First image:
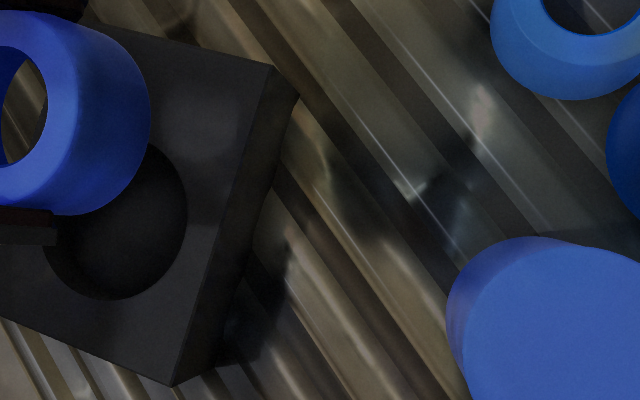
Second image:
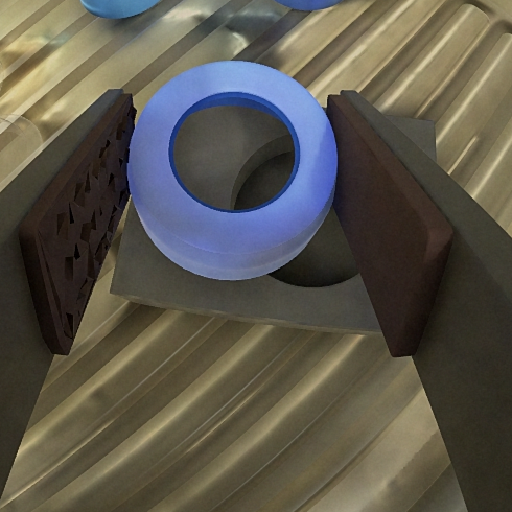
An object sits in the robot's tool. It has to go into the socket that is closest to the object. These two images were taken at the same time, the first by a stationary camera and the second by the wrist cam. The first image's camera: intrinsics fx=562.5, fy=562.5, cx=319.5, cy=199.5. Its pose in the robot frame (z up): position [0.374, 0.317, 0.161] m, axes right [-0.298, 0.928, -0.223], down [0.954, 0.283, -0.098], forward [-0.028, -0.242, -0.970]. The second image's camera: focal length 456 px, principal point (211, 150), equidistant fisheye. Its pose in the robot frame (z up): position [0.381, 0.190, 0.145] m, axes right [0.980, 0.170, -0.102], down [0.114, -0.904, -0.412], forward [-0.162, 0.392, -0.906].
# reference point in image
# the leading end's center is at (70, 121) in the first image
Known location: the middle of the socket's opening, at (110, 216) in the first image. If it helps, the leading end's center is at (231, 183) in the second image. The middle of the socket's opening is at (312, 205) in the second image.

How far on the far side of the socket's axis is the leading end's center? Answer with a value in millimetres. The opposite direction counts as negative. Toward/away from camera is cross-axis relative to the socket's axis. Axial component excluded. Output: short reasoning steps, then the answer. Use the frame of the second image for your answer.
The second image: leading end at (231, 183), socket at (312, 205)
The first image: leading end at (70, 121), socket at (110, 216)
Let g be the gap along the axis, d the offset away from the second image's camera, and s the offset to the right in the second image
s ≈ -20.7 mm
In the second image it looks -1.5 mm out along the axis: 0.32 g + 0.92 d + 0.25 s = -1.5
In the first image it looks 12.0 mm out along the axis: 0.55 g - 0.82 d + 0.13 s = 12.0
Solving: g = 21.5 mm, d = -3.5 mm
Final answer: -3.5

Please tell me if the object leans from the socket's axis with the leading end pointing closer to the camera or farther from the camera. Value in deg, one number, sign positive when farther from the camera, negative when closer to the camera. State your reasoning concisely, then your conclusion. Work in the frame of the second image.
If it were straight, the object would be seen about 20° from end-on
It's seen about 18° from end-on
Its rear end leans 20 - 18 = 2° closer to the camera, so its leading end points farther from the camera
Final answer: 2

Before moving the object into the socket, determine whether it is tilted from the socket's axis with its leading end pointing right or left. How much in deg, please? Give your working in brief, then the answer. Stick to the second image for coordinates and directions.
Leading end at (231, 183)
20 mm back along its center line: (234, 150)
If it were straight, that would be at (224, 147)
The difference has a component of 10.2 px right
At about 5.29 px/mm, that's 10.2 / 5.29 = 1.9 mm
Its rear end leans asin(1.9 / 20) = 5° that way, so its leading end points left
Final answer: left, 5°
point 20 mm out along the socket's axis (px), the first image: (61, 210)
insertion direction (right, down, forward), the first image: [0.22, 0.10, 0.97]
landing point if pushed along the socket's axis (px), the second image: (235, 210)
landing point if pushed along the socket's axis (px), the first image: (121, 140)
